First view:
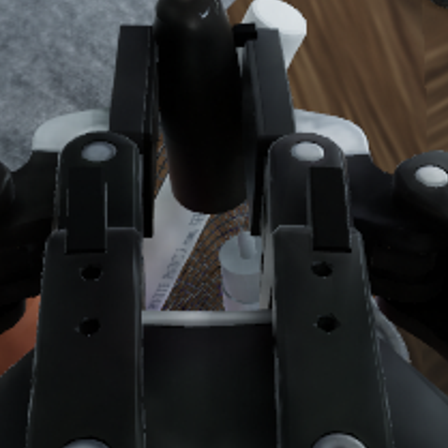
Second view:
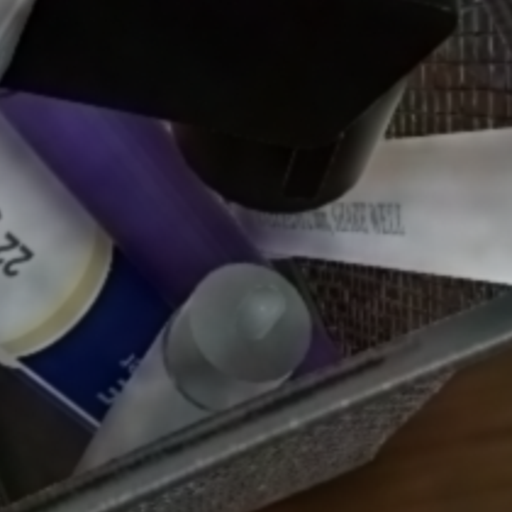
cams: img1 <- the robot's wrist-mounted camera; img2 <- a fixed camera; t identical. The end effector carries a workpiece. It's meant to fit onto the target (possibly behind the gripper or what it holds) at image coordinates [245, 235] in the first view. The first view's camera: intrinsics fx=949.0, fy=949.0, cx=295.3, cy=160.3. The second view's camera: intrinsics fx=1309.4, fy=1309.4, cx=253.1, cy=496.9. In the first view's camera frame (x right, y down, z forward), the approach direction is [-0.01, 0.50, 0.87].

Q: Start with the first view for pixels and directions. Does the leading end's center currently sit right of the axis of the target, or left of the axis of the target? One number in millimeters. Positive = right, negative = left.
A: -6

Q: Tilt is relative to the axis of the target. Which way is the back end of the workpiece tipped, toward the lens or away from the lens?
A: Away from the lens

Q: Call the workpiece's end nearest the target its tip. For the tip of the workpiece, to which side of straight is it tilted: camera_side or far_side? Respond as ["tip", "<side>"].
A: ["tip", "camera_side"]

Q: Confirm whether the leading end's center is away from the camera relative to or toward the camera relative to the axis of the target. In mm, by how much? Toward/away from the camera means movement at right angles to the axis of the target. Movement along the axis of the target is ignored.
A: 1 mm away

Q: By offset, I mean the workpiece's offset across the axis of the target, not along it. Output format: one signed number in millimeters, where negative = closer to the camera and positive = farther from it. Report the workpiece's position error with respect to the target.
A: 1
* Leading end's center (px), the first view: (213, 181)
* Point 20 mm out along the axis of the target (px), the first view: (242, 197)
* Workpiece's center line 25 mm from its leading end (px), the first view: (202, 101)
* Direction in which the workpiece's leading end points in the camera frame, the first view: [0.02, 0.66, 0.75]
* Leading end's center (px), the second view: (273, 117)
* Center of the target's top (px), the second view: (265, 298)
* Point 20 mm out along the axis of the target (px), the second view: (260, 214)
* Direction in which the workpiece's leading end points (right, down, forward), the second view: [-0.17, 0.24, 0.96]
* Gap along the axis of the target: 26 mm
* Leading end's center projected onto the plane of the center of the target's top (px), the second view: (277, 244)
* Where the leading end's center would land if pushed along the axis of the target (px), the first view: (219, 233)

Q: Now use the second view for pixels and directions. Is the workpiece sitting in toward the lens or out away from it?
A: out
